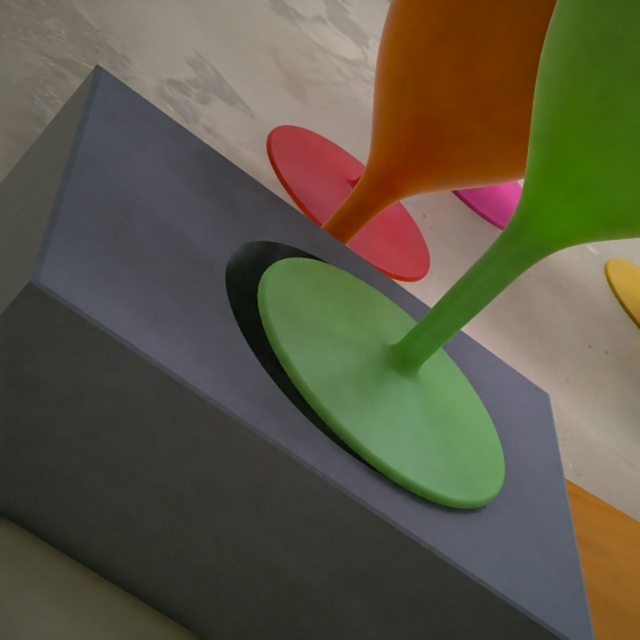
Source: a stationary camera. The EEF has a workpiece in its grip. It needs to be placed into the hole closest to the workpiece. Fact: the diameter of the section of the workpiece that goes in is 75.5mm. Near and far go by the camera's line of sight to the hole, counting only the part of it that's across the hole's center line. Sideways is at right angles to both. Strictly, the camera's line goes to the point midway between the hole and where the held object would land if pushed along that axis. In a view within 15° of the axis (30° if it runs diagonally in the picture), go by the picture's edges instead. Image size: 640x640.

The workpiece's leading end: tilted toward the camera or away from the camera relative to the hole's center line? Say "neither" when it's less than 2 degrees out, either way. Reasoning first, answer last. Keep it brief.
Leading end at (381, 381)
50 mm back along its center line: (527, 238)
If it were straight, that would be at (526, 238)
The difference has a component of 0.0 px toward the camera
At about 1.33 px/mm, that's 0.0 / 1.33 = 0.0 mm
Its tail end leans asin(0.0 / 50) = 0° that way
Answer: neither
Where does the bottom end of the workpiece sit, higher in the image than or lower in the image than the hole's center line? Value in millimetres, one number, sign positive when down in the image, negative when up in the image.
7.4
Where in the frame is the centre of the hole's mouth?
(355, 362)
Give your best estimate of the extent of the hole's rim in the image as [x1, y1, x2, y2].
[225, 241, 478, 493]
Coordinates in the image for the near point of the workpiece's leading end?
(332, 433)
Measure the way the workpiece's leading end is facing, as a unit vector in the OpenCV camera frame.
[-0.64, 0.65, 0.41]
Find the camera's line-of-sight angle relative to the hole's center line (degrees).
66 degrees
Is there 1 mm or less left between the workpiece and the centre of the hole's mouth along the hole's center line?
Yes
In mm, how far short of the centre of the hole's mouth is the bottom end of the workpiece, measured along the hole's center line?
0.8 mm
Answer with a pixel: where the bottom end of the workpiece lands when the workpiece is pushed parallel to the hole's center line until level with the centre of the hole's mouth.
(379, 383)
